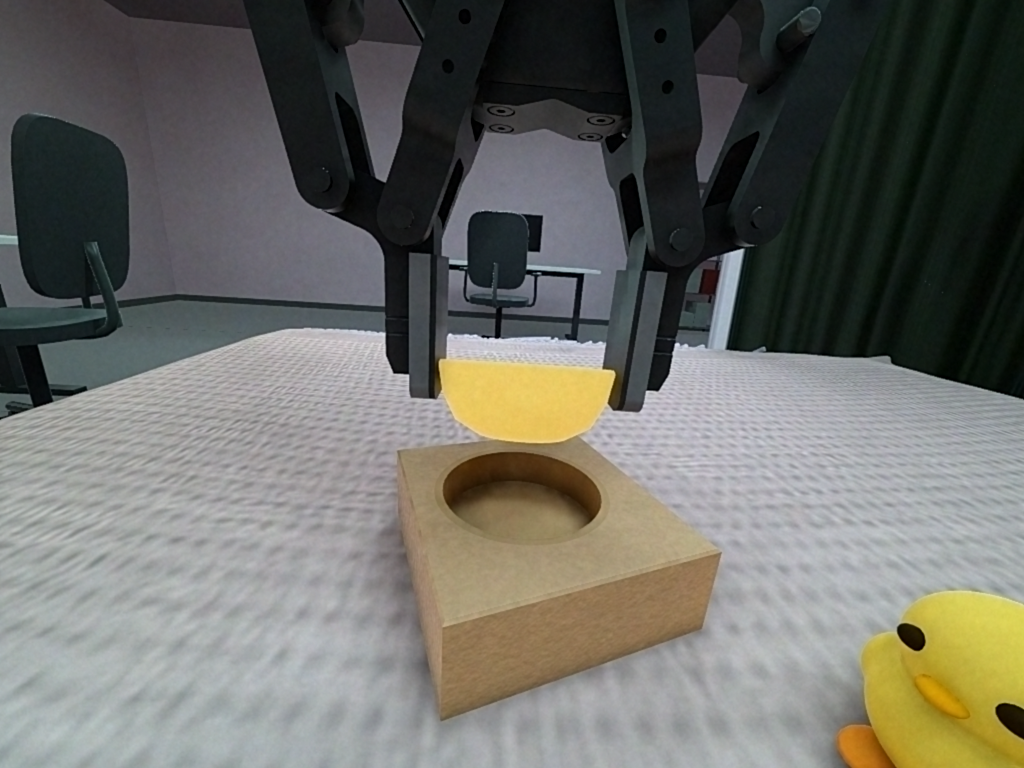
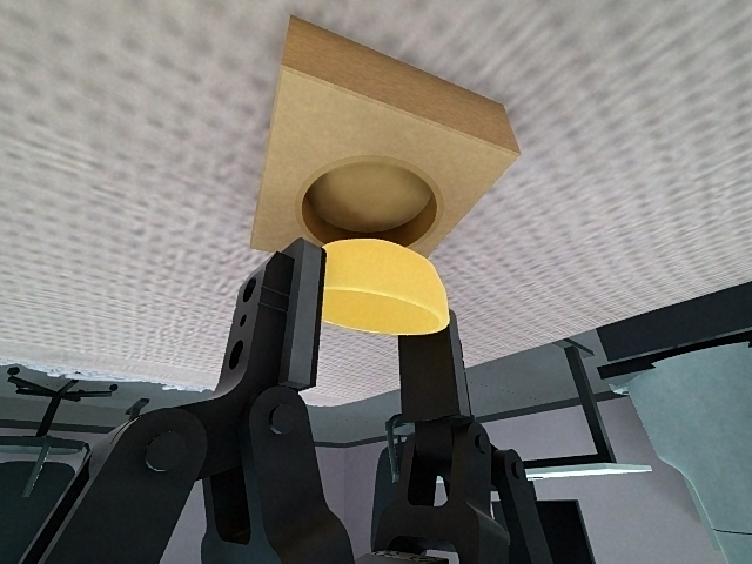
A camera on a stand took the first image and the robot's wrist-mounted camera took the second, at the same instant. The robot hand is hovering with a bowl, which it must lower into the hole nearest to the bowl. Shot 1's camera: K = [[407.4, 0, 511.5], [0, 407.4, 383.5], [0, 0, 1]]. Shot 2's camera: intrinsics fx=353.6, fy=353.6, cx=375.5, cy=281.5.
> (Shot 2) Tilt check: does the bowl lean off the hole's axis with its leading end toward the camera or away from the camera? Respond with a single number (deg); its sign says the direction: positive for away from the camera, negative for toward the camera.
-11
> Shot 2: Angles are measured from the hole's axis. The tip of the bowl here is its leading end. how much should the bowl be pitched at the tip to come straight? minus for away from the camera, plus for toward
-11°
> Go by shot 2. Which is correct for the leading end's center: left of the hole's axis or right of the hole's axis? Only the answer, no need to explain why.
right
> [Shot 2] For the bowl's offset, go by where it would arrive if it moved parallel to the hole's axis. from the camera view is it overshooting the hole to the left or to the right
to the right
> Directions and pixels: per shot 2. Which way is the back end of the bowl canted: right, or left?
It's canted left.
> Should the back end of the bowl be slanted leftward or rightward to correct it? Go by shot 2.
It should be slanted rightward.
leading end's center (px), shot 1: (521,434)
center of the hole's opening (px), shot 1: (521,487)
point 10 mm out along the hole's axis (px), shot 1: (524,457)
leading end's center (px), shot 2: (377,257)
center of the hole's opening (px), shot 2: (369,215)
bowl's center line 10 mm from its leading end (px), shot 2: (372,285)
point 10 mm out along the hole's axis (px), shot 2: (370,237)
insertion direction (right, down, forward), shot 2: [-0.03, -0.86, 0.52]
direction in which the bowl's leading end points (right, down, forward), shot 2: [0.15, -0.93, 0.35]
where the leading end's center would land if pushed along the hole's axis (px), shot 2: (375,215)
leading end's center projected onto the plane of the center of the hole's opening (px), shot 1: (517,490)
